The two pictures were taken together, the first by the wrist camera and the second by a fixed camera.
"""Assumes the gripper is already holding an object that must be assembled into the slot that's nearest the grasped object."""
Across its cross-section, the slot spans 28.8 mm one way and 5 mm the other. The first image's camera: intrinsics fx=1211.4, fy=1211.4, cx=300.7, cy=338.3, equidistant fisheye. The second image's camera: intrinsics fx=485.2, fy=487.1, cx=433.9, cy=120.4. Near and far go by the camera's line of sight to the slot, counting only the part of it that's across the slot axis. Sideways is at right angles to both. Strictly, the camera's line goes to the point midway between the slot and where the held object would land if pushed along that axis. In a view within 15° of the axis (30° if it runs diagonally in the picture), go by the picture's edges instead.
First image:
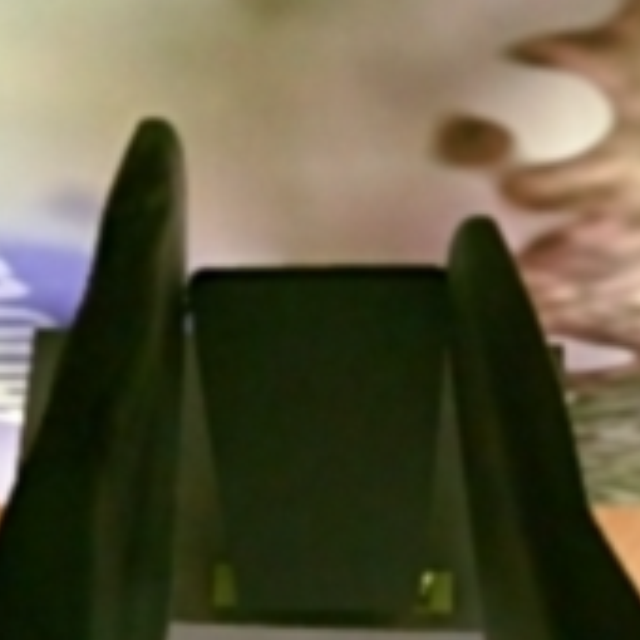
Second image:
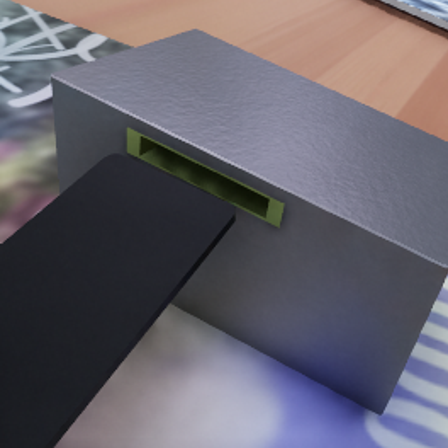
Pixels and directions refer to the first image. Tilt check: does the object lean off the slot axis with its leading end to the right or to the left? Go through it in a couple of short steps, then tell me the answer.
Leading end at (330, 604)
50 mm back along its center line: (322, 382)
If it were straight, that would be at (336, 504)
The difference has a component of 13.5 px to the left
At about 9.61 px/mm, that's 13.5 / 9.61 = 1.4 mm
Its back end leans asin(1.4 / 50) = 2° that way, so its leading end points to the right
So: Right
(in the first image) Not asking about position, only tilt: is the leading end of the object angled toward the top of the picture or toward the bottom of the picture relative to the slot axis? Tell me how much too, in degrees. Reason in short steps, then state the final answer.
Leading end at (330, 604)
50 mm back along its center line: (322, 382)
If it were straight, that would be at (336, 504)
The difference has a component of 129.2 px toward the top of the picture
At about 9.06 px/mm, that's 129.2 / 9.06 = 14.3 mm
Its back end leans asin(14.3 / 50) = 17° that way, so its leading end points toward the bottom of the picture
So: 17° down
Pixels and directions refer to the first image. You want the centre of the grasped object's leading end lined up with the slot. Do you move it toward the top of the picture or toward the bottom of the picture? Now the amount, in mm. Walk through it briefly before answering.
Leading end at (330, 604), slot at (333, 589)
Gap along the axis ≈ 7.3 mm
Pushed straight in, it lands at (330, 614)
Its miss has a component of 25.4 px toward the bottom of the picture
Scale that way ≈ 6.62 px/mm
Offset = 25.4 / 6.62 = 3.8 mm
So: 3.8 mm up
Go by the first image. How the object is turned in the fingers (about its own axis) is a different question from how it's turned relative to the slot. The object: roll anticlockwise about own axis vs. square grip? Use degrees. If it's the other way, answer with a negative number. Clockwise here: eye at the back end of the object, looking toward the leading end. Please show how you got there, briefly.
Across its leading end, its midline runs from (240, 605) to (421, 602)
Square in the fingers, that would run from (240, 605) to (421, 602)
So it's rolled about 0°
So: 0
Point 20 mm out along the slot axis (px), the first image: (335, 556)
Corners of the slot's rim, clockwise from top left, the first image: (236, 569), (431, 575), (430, 608), (234, 601)
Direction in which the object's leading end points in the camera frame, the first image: [0.04, 0.65, 0.76]
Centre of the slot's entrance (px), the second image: (202, 176)
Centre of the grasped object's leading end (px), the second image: (176, 181)
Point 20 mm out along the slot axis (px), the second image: (111, 240)
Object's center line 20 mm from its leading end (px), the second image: (79, 279)
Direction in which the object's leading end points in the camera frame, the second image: [0.33, -0.62, 0.71]
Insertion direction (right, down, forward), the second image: [0.29, -0.39, 0.87]
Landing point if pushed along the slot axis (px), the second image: (205, 161)
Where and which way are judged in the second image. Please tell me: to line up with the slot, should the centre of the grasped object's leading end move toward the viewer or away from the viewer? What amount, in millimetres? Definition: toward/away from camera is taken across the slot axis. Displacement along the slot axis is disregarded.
3.3 mm away
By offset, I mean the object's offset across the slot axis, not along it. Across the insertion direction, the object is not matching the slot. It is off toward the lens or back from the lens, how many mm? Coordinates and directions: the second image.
Toward the lens, 3.3 mm.
